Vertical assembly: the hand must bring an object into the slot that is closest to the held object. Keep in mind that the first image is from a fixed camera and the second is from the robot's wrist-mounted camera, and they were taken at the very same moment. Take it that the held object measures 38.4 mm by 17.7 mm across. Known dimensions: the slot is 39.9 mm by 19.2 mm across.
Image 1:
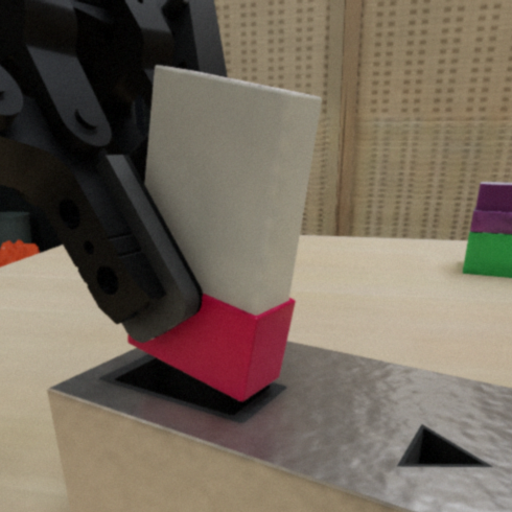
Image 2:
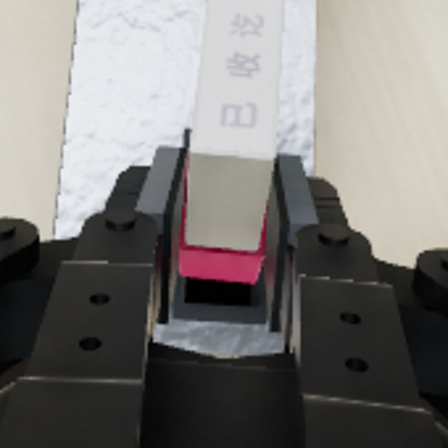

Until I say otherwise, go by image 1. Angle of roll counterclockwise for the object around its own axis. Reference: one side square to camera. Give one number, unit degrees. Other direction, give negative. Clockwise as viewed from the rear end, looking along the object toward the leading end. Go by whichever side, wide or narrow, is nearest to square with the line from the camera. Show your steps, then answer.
Across its leading end, its midline runs from (149, 333) to (262, 389)
Square to the camera, that would run from (129, 350) to (273, 368)
So it's rolled about 36° clockwise
Final answer: -36

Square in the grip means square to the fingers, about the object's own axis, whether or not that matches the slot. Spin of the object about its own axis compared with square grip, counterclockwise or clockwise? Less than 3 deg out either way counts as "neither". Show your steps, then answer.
Across its leading end, its midline runs from (149, 333) to (262, 389)
Square in the fingers, that would run from (148, 333) to (263, 388)
So it's rolled about 2° clockwise
Final answer: neither

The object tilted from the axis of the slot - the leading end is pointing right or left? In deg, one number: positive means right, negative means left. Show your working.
Leading end at (202, 359)
50 mm back along its center line: (227, 159)
If it were straight, that would be at (192, 154)
The difference has a component of 33.2 px right
At about 4.56 px/mm, that's 33.2 / 4.56 = 7.3 mm
Its rear end leans asin(7.3 / 50) = 8° that way, so its leading end points left
Final answer: -8

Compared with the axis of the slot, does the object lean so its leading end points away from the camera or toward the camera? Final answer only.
away
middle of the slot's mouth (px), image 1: (191, 382)
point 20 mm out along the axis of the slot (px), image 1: (187, 313)
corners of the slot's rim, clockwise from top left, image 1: (112, 379), (158, 356), (271, 385), (233, 416)
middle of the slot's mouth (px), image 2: (223, 222)
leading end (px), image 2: (224, 201)
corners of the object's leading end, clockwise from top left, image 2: (196, 126), (266, 133), (256, 284), (179, 276)
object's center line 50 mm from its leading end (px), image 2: (235, 105)
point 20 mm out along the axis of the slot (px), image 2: (226, 210)
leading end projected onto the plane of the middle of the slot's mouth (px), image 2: (223, 206)
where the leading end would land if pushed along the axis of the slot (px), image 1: (203, 385)

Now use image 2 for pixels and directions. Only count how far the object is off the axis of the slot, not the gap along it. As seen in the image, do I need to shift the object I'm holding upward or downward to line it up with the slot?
downward

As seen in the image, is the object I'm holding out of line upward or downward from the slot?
upward
